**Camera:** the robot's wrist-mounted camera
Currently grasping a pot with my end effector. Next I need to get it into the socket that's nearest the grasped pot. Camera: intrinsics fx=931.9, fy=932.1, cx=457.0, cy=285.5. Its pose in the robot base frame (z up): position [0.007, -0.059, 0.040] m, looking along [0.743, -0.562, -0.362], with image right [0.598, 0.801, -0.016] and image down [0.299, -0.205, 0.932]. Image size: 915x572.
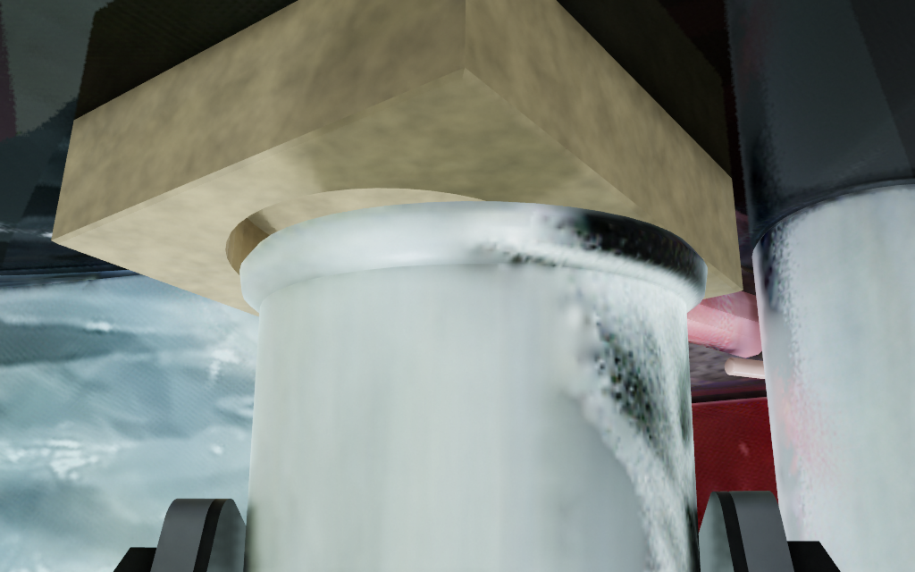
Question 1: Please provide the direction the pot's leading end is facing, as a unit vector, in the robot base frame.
[-0.11, 0.07, -0.99]
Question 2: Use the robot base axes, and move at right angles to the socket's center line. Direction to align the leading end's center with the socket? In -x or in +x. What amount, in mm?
+x, 26.6 mm
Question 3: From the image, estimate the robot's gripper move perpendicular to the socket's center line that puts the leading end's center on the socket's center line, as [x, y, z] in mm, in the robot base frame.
[26.6, -37.2, 0.0]
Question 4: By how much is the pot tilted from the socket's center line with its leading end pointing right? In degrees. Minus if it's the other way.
-0.8
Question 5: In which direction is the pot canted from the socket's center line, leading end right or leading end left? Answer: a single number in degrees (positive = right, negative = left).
-0.8
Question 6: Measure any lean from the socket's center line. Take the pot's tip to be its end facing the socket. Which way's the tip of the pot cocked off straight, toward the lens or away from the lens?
Toward
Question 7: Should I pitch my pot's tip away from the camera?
Yes.
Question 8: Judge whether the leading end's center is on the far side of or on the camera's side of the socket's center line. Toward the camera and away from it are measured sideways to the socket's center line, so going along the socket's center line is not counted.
camera's side
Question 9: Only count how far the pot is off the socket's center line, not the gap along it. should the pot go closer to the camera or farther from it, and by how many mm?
farther from the camera, 44.1 mm
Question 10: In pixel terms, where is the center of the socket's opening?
(398, 265)
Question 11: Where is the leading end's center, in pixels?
(472, 270)
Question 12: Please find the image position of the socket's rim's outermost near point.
(394, 187)
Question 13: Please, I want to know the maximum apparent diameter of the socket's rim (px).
342 px
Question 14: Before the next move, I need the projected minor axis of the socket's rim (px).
132 px
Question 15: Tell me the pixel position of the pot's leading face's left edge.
(245, 266)
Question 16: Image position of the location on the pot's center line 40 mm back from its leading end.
(471, 560)
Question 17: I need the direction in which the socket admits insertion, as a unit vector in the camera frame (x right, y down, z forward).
[0.02, -0.93, 0.36]
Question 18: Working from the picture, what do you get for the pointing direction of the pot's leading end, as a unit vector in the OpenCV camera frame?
[0.01, -0.97, 0.23]
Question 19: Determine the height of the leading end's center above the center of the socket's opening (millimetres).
18.6 mm
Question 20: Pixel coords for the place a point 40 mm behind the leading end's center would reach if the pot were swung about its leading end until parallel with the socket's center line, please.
(469, 560)
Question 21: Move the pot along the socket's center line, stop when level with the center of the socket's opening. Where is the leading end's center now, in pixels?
(473, 156)
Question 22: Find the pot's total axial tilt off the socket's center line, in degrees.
7.7°
